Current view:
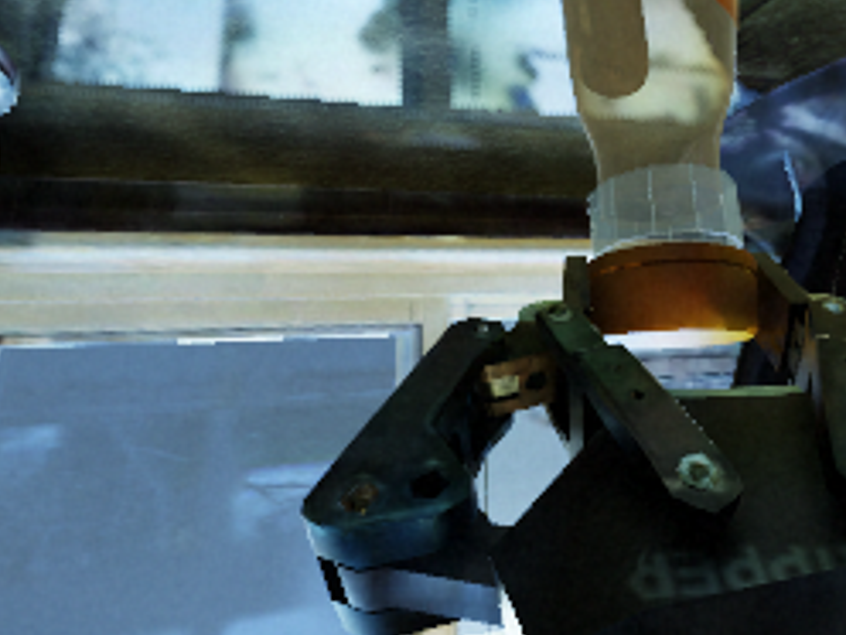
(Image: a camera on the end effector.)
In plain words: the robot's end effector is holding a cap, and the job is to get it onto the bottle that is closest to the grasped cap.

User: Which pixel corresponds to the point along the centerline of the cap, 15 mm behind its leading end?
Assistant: [668, 313]
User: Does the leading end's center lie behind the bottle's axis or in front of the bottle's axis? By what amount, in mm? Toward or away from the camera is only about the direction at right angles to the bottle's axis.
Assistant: Unclear from this view: somewhere between 7 mm in front and 10 mm behind. I'd look again from closer, or from another side.
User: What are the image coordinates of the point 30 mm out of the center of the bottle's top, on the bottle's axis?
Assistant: [675, 349]
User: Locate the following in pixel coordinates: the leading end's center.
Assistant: [666, 266]
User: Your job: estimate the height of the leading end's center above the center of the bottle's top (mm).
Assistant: 4 mm
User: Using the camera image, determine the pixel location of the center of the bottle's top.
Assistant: [665, 256]
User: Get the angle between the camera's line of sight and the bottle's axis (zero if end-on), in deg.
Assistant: 74.1°
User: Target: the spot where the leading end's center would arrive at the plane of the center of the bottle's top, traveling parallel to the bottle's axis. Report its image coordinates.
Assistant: [665, 256]
